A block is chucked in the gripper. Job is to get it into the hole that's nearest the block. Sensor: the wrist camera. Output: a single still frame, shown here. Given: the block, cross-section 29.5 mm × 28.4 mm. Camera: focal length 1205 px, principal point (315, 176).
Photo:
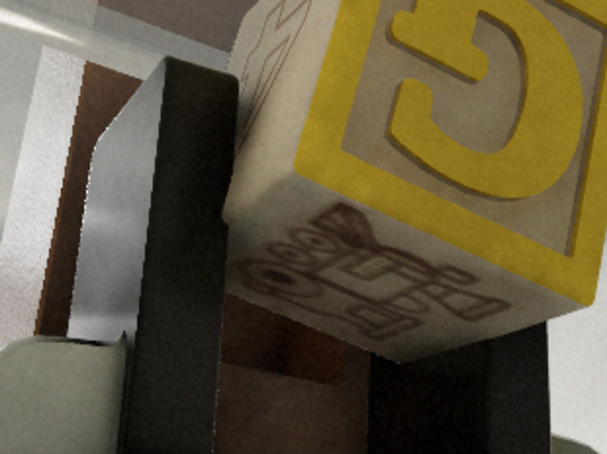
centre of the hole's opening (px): (241, 239)
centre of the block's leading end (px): (323, 189)
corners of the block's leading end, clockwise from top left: (242, 14), (464, 125), (407, 370), (157, 265)
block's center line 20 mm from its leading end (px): (423, 126)
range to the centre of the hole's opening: 14.2 cm
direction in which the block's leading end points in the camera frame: [-0.44, 0.29, 0.85]
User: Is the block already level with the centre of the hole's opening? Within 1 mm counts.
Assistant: no
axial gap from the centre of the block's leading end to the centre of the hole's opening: 20.0 mm
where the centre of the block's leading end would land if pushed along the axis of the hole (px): (250, 249)
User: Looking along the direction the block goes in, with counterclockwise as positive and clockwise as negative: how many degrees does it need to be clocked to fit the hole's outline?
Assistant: 9°
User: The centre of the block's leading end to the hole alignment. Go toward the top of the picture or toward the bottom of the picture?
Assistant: up
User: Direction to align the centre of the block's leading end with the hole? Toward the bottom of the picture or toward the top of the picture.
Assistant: up
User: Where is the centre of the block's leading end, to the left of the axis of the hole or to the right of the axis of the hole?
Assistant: right
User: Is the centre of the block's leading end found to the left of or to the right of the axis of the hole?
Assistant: right
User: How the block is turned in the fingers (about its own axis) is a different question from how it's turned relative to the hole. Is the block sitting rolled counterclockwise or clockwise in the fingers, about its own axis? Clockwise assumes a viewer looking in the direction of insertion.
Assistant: clockwise
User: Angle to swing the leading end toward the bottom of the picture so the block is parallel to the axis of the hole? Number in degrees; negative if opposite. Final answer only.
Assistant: +4
